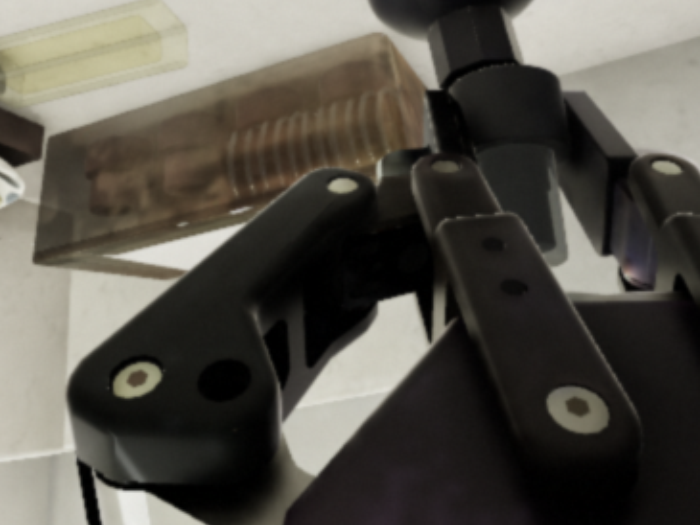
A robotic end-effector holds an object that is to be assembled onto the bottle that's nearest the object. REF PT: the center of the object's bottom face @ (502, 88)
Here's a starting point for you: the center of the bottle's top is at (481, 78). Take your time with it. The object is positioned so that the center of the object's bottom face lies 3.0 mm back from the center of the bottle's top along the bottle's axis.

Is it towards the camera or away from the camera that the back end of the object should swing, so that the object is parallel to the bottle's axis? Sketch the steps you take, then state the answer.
If it were straight, the object would be seen about 68° from end-on
It's seen about 65° from end-on
Its back end leans 68 - 65 = 3° towards the camera, so its leading end points away from the camera
=> Away

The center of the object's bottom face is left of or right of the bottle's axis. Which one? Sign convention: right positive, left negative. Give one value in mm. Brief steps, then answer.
Leading end at (502, 88), bottle at (481, 78)
Gap along the axis ≈ 3.0 mm
Pushed straight on, it lands at (499, 77)
Its miss has a component of 17.5 px right
Scale that way ≈ 4.3 px/mm
Offset = 17.5 / 4.3 = 4.1 mm
=> 4.1

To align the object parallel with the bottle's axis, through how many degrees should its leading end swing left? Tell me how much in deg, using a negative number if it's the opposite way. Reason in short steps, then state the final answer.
Leading end at (502, 88)
30 mm back along its center line: (521, 215)
If it were straight, that would be at (538, 214)
The difference has a component of 17.2 px left
At about 4.76 px/mm, that's 17.2 / 4.76 = 3.6 mm
Its back end leans asin(3.6 / 30) = 7° that way, so its leading end points right
=> 7
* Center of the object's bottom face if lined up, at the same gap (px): (485, 90)
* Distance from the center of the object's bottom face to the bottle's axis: 4.5 mm
